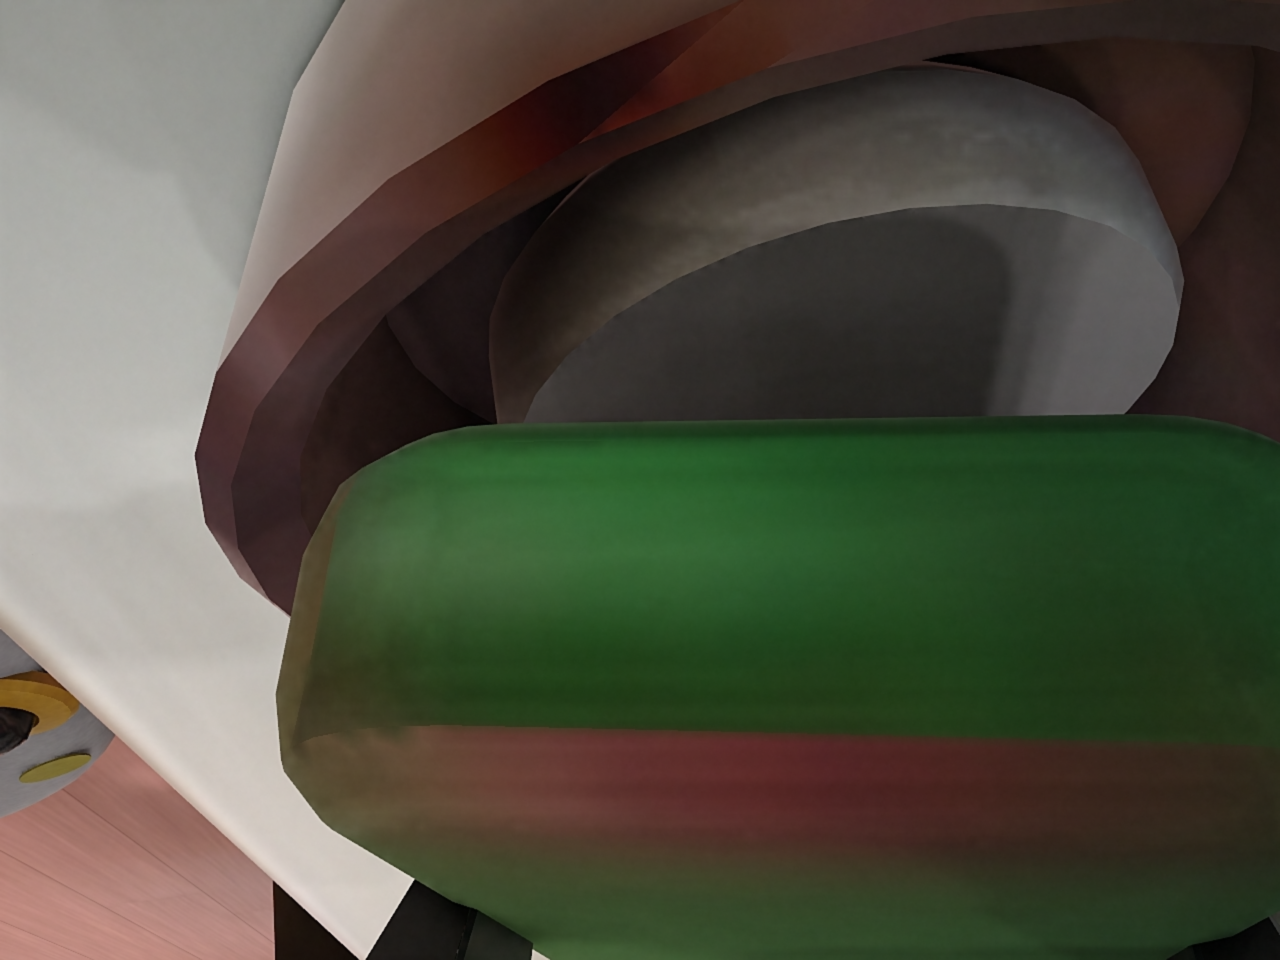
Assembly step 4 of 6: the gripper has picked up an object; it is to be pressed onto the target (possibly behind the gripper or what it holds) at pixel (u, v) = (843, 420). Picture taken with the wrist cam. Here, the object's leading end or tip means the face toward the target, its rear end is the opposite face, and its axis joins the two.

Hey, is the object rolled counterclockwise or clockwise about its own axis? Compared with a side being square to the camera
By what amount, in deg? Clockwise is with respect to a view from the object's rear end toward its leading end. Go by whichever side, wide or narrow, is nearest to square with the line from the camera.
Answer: 1 degree counterclockwise

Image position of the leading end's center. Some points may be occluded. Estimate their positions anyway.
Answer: (827, 697)

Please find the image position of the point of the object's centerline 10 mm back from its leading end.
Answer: (827, 856)

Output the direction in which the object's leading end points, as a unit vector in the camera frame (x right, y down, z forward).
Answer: [0.06, -0.89, 0.45]

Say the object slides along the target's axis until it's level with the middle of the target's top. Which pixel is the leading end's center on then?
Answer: (766, 441)
